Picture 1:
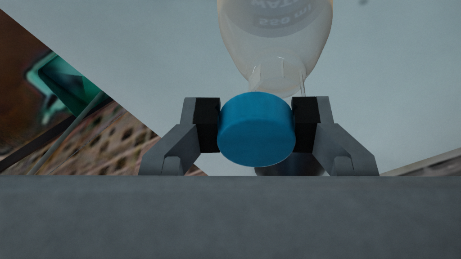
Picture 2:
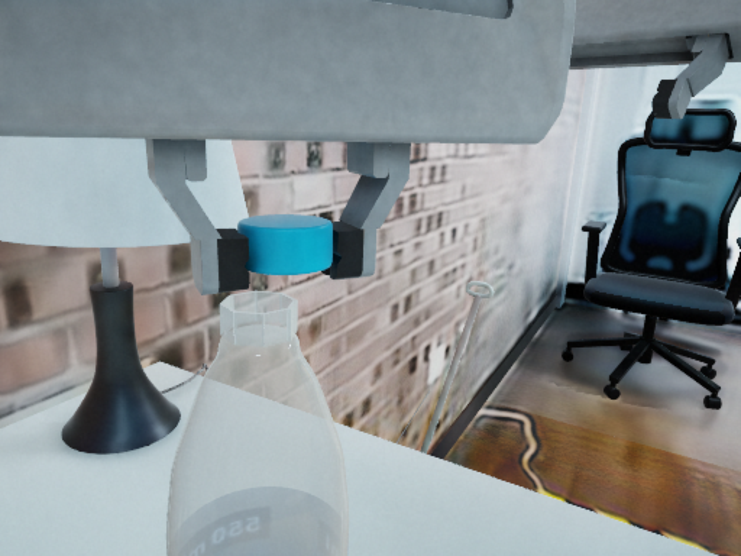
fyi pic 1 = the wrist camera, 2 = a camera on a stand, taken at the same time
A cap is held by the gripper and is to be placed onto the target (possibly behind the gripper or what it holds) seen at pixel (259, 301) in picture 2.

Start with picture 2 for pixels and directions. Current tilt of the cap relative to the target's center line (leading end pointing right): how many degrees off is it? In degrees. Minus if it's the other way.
1
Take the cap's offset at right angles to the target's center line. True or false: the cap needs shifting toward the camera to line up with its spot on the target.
True
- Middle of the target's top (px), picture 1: [277, 98]
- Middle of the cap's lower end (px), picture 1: [255, 117]
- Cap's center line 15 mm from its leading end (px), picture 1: [256, 145]
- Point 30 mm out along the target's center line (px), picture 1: [279, 151]
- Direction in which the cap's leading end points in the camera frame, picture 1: [0.04, -0.74, 0.67]
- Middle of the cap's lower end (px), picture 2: [286, 264]
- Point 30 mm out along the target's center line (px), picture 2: [258, 212]
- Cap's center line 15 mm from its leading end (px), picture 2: [285, 220]
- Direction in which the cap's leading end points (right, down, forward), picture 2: [-0.03, 0.97, 0.26]
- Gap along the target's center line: 12.2 mm
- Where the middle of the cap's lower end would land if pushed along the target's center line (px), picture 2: [285, 299]
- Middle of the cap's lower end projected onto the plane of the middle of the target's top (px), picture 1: [256, 97]
